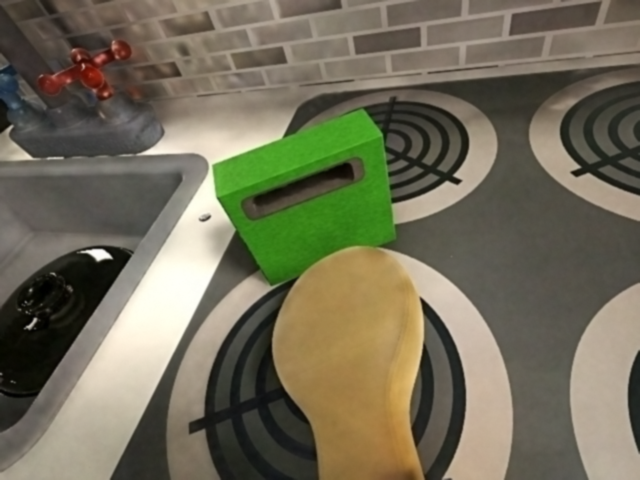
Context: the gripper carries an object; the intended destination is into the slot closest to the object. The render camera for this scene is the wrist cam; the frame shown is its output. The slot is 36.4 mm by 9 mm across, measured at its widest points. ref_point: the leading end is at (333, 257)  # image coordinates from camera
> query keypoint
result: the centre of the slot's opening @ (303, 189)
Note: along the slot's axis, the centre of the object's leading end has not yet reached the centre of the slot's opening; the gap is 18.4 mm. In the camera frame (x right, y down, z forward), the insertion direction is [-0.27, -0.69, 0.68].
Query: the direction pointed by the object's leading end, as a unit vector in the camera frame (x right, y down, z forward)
[-0.07, -0.56, 0.82]

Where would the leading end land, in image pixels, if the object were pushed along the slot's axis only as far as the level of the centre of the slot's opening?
(319, 222)

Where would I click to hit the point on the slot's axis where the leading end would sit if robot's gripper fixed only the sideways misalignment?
(318, 225)

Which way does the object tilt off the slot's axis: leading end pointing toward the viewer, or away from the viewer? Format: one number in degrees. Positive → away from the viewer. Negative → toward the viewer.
14

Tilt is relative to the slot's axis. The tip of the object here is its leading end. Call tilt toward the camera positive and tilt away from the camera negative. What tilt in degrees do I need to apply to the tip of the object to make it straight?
+14°

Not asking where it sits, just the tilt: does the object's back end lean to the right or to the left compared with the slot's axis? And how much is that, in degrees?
7° left

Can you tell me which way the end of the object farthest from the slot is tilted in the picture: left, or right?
Left

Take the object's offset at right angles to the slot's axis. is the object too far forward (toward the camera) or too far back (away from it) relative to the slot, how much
too far back, 17.9 mm

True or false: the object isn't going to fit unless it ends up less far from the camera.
True

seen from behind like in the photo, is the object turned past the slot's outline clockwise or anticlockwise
anticlockwise

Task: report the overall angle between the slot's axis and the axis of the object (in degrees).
16
